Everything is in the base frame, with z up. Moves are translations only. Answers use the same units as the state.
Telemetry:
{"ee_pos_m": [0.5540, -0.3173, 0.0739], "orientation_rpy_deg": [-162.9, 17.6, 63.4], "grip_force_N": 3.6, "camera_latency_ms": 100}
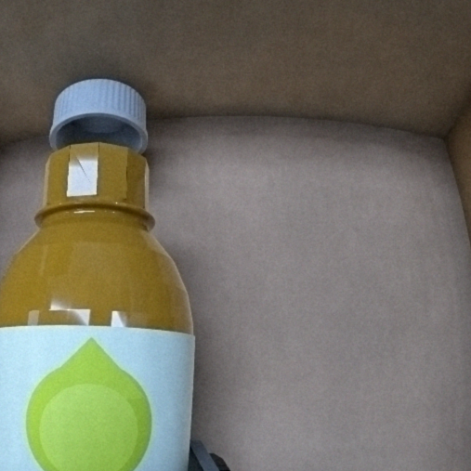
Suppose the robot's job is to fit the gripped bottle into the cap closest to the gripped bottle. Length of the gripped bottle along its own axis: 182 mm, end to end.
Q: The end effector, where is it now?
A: [0.5540, -0.3173, 0.0739]
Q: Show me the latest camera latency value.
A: 100 ms
